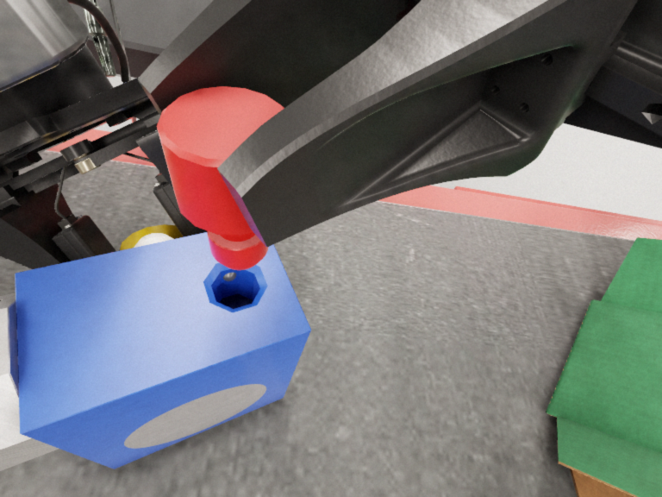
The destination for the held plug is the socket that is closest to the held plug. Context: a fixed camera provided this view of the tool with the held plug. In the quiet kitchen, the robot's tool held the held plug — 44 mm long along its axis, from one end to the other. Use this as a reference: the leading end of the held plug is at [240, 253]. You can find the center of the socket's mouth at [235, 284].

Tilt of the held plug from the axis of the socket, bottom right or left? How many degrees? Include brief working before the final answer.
Bottom at [240, 253]
30 mm back along its center line: [233, 174]
If it were straight, that would be at [242, 179]
The difference has a component of 9.5 px left
At about 4.58 px/mm, that's 9.5 / 4.58 = 2.1 mm
Its rear end leans asin(2.1 / 30) = 4° that way, so its bottom points right
Answer: 4° right
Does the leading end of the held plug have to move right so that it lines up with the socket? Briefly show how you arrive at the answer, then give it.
Bottom at [240, 253], socket at [235, 284]
Gap along the axis ≈ 35.6 mm
Pushed straight in, it lands at [239, 306]
Its miss has a component of 3.8 px right
Scale that way ≈ 2.77 px/mm
Offset = 3.8 / 2.77 = 1.4 mm
Answer: No
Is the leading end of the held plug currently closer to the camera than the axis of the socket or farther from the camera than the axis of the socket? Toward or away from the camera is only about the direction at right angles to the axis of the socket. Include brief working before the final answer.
Bottom at [240, 253], socket at [235, 284]
Gap along the axis ≈ 35.6 mm
Pushed straight in, it lands at [239, 306]
Its miss has a component of 22.7 px closer to the camera
Scale that way ≈ 2.41 px/mm
Offset = 22.7 / 2.41 = 9.4 mm
Answer: Closer
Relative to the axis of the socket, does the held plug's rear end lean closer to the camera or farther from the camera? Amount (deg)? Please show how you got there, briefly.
If it were straight, the held plug would be seen about 33° from end-on
It's seen about 37° from end-on
Its rear end leans 37 - 33 = 4° farther from the camera, so its bottom points closer to the camera
Answer: 4° farther
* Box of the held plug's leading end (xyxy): [216, 235, 264, 272]
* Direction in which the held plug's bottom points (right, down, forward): [-0.13, 0.61, 0.78]
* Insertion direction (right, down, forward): [-0.21, 0.56, 0.80]
